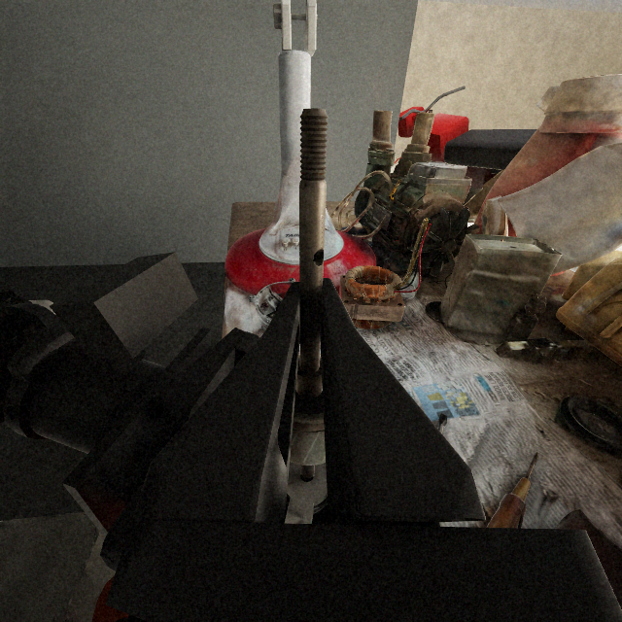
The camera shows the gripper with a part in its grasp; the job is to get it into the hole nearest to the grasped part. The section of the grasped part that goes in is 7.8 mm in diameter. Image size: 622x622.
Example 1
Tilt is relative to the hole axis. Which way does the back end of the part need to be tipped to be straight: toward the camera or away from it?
The back end needs to be tipped toward the camera.
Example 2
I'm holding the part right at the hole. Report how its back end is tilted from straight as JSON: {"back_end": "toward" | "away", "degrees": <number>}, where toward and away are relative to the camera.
{"back_end": "away", "degrees": 4.5}
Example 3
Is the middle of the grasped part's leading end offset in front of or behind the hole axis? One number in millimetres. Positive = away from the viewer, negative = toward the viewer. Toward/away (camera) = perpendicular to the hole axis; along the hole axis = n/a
-1
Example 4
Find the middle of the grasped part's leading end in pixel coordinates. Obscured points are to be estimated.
(307, 471)
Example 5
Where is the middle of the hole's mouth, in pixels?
(307, 474)
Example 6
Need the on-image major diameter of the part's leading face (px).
14 px
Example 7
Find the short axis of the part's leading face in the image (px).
13 px
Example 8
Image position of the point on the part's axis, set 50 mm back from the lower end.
(308, 411)
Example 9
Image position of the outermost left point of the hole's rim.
(299, 474)
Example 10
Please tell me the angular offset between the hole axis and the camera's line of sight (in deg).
25.5°
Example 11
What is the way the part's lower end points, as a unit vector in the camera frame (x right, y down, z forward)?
[-0.02, 0.87, 0.50]
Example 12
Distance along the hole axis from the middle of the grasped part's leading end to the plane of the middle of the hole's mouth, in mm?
4 mm
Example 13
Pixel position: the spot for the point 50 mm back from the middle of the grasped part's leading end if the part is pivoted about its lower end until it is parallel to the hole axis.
(309, 418)
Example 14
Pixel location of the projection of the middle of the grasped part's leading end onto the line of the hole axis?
(307, 470)
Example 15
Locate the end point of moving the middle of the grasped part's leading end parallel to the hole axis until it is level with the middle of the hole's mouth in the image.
(307, 475)
